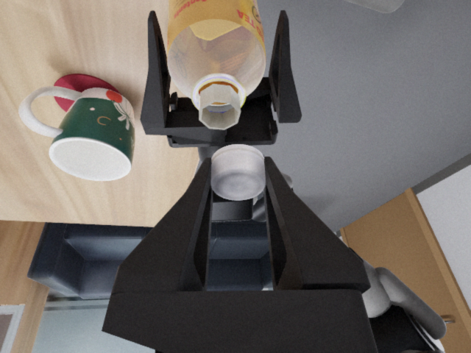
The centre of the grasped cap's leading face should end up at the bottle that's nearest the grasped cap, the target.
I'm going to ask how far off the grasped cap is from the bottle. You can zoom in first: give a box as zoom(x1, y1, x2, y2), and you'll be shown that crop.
zoom(170, 90, 300, 220)
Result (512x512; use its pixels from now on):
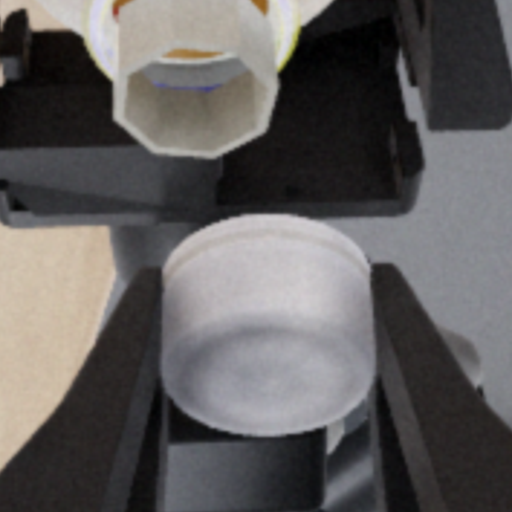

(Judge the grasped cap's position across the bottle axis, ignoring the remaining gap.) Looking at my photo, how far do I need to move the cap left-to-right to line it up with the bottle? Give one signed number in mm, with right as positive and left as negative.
-8.3 mm
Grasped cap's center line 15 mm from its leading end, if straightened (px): [274, 381]
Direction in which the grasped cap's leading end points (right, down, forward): [-0.01, -0.79, 0.61]
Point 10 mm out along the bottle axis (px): [197, 156]

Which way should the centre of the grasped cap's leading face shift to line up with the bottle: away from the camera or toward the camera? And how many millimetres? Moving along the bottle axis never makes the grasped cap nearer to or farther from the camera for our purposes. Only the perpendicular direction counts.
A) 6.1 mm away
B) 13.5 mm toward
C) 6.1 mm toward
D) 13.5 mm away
B
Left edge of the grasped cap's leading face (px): [160, 291]

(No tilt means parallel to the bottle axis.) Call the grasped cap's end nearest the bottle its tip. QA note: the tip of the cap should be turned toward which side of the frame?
Left

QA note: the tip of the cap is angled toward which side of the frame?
Right

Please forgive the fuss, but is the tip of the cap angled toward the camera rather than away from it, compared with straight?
No
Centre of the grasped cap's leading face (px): [266, 289]
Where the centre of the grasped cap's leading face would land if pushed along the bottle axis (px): [255, 162]
